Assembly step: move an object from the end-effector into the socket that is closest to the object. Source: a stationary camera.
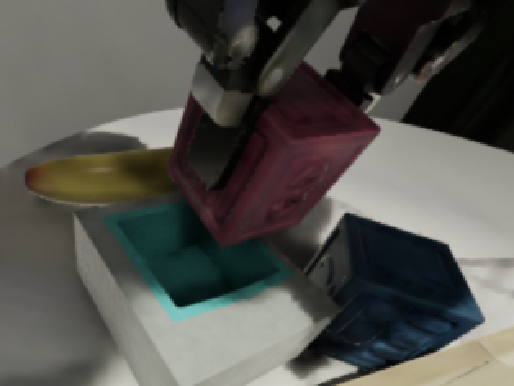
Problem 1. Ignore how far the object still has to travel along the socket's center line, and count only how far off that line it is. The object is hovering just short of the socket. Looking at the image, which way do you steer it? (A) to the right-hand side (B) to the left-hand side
B
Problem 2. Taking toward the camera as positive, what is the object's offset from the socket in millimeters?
-32.8 mm
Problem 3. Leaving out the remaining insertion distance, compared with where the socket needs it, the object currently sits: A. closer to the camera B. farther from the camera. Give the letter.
B
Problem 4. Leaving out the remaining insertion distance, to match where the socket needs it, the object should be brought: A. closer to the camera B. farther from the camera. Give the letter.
A
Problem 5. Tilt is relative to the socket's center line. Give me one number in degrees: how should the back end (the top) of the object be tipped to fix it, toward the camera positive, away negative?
-6.9°
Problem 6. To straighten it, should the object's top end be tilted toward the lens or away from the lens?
Away from the lens, 6.9 degrees.
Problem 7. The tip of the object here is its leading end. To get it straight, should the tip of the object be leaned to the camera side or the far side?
Lean it 6.9° to the camera side.
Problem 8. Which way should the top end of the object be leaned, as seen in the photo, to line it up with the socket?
Left
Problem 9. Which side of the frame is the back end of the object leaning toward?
Right
